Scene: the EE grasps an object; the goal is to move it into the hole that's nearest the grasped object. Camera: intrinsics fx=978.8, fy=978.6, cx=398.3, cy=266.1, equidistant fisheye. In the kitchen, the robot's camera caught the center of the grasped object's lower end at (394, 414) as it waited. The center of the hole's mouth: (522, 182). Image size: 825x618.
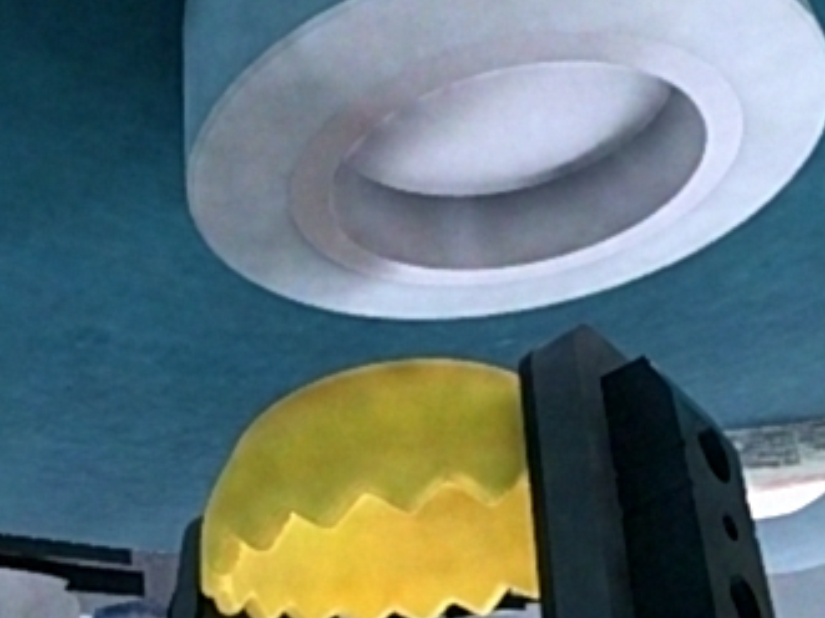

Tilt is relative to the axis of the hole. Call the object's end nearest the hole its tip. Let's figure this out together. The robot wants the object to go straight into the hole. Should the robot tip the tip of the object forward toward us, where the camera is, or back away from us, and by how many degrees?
Forward toward us, 8 degrees.

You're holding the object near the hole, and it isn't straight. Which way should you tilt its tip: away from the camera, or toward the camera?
toward

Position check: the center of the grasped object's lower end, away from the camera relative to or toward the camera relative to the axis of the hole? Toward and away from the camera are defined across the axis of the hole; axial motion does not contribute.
away

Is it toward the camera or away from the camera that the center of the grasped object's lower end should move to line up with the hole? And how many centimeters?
0.80 cm toward

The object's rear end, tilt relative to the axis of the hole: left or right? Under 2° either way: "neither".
neither
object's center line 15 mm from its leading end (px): (412, 532)
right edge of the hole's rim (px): (705, 150)
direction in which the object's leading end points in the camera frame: [-0.14, -0.81, 0.56]
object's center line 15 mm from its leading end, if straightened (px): (411, 537)
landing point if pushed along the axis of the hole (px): (369, 241)
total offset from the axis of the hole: 2.16 cm
